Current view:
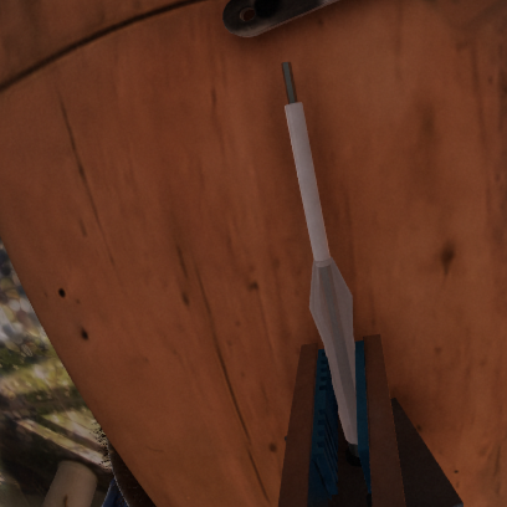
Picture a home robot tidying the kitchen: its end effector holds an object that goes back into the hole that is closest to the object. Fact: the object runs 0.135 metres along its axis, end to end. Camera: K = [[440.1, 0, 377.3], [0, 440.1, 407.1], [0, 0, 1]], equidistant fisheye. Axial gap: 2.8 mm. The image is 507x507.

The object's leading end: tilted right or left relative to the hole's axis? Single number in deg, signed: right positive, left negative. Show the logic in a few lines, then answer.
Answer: Leading end at (361, 449)
50 mm back along its center line: (338, 337)
If it were straight, that would be at (340, 345)
The difference has a component of 0.3 px left
At about 3.17 px/mm, that's 0.3 / 3.17 = 0.1 mm
Its tail end leans asin(0.1 / 50) = 0° that way
Answer: 0
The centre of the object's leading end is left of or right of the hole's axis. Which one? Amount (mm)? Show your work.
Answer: Leading end at (361, 449), hole at (360, 453)
Gap along the axis ≈ 2.8 mm
Pushed straight in, it lands at (362, 454)
Its miss has a component of 1.5 px right
Scale that way ≈ 2.54 px/mm
Offset = 1.5 / 2.54 = 0.6 mm
Answer: Right, 0.6 mm
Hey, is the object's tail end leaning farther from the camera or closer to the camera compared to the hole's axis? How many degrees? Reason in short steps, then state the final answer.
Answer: Leading end at (361, 449)
50 mm back along its center line: (338, 337)
If it were straight, that would be at (340, 345)
The difference has a component of 9.6 px farther from the camera
At about 1.8 px/mm, that's 9.6 / 1.8 = 5.3 mm
Its tail end leans asin(5.3 / 50) = 6° that way, so its leading end points closer to the camera
Answer: Farther, 6 degrees
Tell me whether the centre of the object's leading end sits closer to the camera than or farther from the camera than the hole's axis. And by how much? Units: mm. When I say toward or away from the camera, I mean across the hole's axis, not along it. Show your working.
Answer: Leading end at (361, 449), hole at (360, 453)
Gap along the axis ≈ 2.8 mm
Pushed straight in, it lands at (362, 454)
Its miss has a component of 0.9 px closer to the camera
Scale that way ≈ 1.94 px/mm
Offset = 0.9 / 1.94 = 0.5 mm
Answer: Closer, 0.5 mm
